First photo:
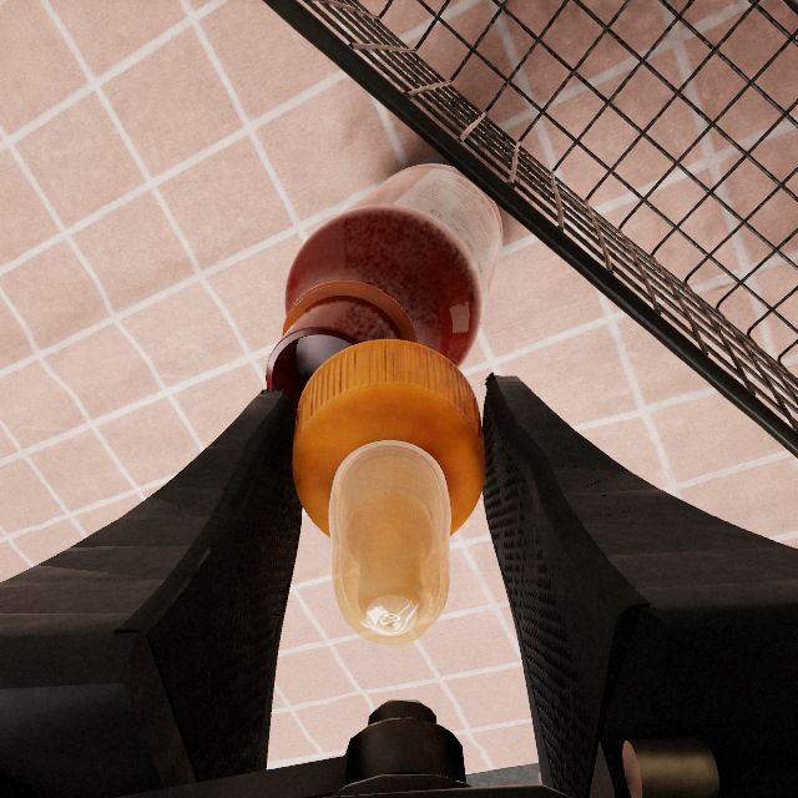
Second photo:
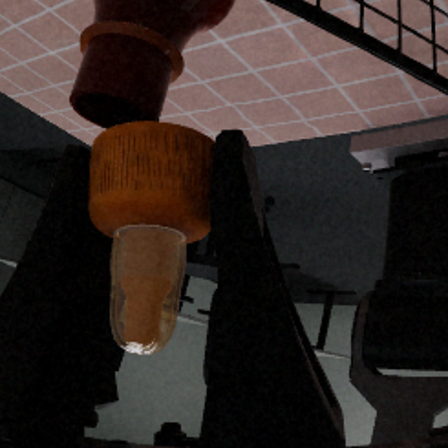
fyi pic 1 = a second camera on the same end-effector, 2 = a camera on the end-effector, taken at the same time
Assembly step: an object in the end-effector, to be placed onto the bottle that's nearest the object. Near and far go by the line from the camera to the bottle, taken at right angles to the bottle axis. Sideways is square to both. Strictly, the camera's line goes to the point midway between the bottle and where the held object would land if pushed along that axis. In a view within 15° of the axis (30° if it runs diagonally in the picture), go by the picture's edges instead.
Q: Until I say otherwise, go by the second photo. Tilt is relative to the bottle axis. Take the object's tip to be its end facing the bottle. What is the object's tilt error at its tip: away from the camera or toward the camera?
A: The tip is off by 7.6° away from the camera.
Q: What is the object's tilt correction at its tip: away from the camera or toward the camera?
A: The tip needs 7.6° toward the camera.
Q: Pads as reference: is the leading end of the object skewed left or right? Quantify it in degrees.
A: 0.4 degrees right
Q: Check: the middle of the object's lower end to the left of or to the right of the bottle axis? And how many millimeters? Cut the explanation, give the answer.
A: 13.7 mm right
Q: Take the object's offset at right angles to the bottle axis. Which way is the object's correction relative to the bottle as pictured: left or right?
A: Left
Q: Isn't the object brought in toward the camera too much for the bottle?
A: Yes
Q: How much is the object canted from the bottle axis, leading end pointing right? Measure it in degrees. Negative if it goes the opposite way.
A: -9.3
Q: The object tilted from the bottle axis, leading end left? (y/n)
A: yes
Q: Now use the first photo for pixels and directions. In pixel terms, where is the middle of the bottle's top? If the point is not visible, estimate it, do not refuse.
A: (325, 387)
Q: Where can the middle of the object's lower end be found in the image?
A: (388, 424)
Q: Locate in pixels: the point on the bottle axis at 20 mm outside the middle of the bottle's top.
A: (290, 438)
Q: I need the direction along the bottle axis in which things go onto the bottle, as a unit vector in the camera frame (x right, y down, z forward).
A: [0.19, -0.44, 0.88]
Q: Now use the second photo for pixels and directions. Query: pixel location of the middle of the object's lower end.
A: (156, 153)
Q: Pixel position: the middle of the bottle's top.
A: (112, 114)
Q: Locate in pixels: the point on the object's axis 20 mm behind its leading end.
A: (149, 228)
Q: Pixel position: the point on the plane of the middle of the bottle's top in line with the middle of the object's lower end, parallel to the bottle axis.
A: (164, 123)
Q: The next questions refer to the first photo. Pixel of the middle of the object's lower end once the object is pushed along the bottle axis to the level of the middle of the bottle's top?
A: (397, 404)
